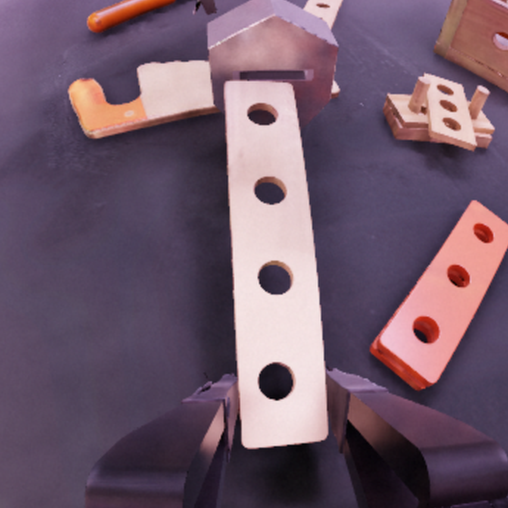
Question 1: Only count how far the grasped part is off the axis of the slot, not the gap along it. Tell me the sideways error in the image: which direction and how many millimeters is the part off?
Left, 7.4 mm
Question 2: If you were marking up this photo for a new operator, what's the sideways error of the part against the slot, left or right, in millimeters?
Left, 7.4 mm
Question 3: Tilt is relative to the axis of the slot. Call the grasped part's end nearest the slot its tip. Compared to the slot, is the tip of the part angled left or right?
Right.
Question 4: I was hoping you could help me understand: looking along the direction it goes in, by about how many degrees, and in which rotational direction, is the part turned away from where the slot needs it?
5° clockwise
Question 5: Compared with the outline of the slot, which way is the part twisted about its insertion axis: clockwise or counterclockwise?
It's twisted clockwise.
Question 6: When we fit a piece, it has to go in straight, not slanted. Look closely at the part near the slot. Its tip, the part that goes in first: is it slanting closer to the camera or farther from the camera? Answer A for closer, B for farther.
A
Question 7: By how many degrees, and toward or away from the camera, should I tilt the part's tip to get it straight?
12 degrees, away from the camera.
